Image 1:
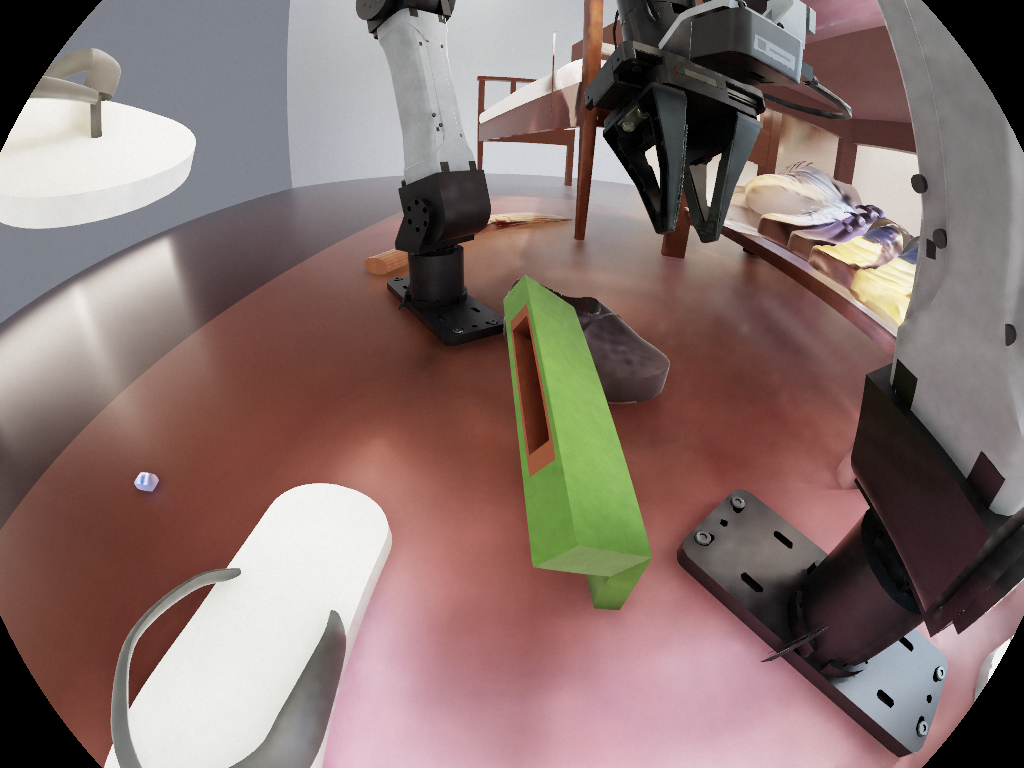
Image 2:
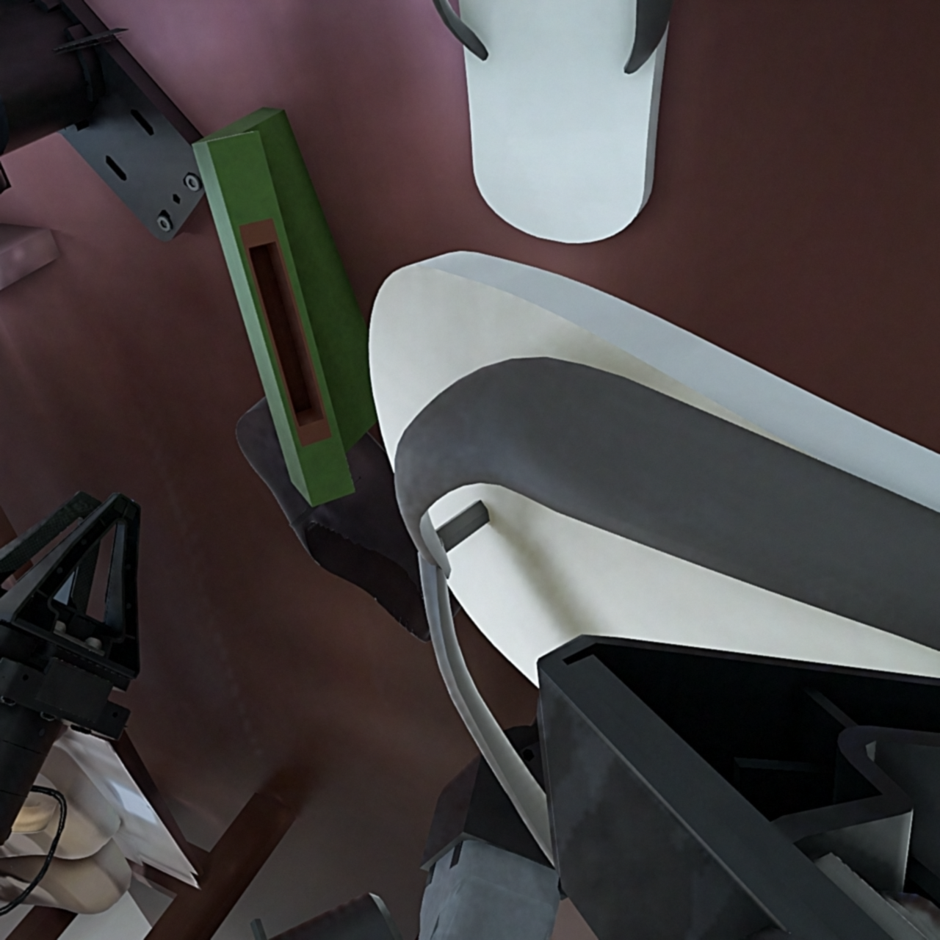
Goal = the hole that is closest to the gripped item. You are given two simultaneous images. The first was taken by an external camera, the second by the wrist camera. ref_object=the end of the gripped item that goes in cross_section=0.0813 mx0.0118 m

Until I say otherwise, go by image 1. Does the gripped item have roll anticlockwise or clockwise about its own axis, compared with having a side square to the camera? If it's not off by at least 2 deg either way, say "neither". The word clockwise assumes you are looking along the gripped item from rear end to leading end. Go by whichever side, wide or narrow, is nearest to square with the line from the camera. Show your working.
Across its leading end, its midline runs from (160, 199) to (163, 170)
Square to the camera, that would run from (155, 199) to (168, 170)
So it's rolled about 31° clockwise
So: Clockwise

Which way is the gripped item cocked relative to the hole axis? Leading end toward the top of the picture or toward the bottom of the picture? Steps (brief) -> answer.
Leading end at (161, 185)
10 mm back along its center line: (145, 178)
If it were straight, that would be at (144, 176)
The difference has a component of 1.0 px toward the bottom of the picture
At about 2.78 px/mm, that's 1.0 / 2.78 = 0.4 mm
Its rear end leans asin(0.4 / 10) = 2° that way, so its leading end points toward the top of the picture
So: Up

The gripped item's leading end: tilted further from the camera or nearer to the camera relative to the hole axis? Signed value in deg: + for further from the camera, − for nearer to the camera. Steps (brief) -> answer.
If it were straight, the gripped item would be seen about 122° from end-on
It's seen about 129° from end-on
Its rear end leans 129 - 122 = 7° further from the camera, so its leading end points nearer to the camera
So: -7

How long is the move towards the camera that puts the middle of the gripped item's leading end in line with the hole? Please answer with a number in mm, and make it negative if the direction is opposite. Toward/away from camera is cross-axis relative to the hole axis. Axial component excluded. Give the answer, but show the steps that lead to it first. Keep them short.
Image 1: leading end at (161, 185), hole at (527, 375)
Image 2: leading end at (396, 411), hole at (287, 337)
Let g be the gap along the axis, d the offset away from image 1's camera, and s the offset downward in image 1
s ≈ -2.0 mm
In image 1 it looks 144.5 mm out along the axis: 0.87 g + 0.49 d = 144.5
In image 2 it looks 34.9 mm out along the axis: 0.27 g + 0.95 d + 0.11 s = 34.9
Solving: g = 173.0 mm, d = -12.2 mm
So: -12.2
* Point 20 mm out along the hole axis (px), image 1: (492, 356)
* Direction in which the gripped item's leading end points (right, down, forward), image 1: [0.85, 0.39, 0.35]
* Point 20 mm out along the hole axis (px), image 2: (298, 344)
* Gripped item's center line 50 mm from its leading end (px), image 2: (491, 470)
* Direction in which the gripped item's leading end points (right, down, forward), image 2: [-0.51, -0.32, 0.80]
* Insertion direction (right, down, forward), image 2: [-0.40, -0.28, 0.87]
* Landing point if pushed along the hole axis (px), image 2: (262, 321)
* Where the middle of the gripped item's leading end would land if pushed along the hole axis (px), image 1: (543, 378)
